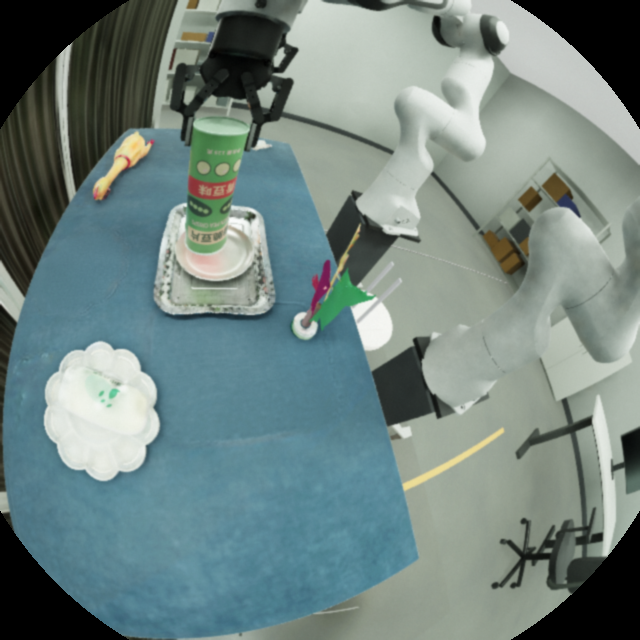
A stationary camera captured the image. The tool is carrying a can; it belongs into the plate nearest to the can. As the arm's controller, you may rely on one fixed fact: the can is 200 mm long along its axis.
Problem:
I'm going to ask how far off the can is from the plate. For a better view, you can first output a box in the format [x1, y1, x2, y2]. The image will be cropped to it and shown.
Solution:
[60, 50, 330, 320]
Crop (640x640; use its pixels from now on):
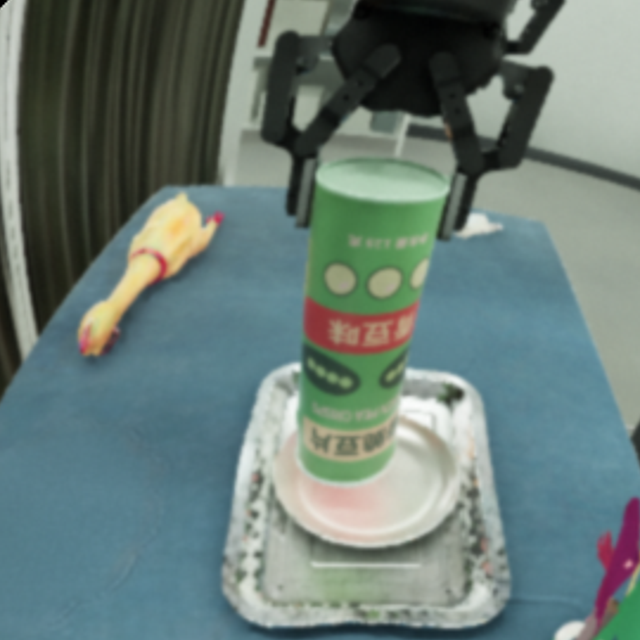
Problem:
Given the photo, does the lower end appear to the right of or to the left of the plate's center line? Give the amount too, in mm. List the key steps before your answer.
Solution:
Lower end at (345, 452), plate at (367, 469)
Gap along the axis ≈ 11.5 mm
Pushed straight in, it lands at (343, 464)
Its miss has a component of 24.4 px to the left
Scale that way ≈ 1.36 px/mm
Offset = 24.4 / 1.36 = 17.9 mm
Answer: left, 17.9 mm
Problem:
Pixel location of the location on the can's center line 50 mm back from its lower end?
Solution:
(349, 397)
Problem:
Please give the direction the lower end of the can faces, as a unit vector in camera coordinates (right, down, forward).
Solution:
[-0.37, 0.49, 0.79]
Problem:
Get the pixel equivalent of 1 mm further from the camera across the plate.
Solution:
1.0
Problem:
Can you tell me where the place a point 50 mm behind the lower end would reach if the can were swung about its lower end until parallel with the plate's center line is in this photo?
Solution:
(351, 397)
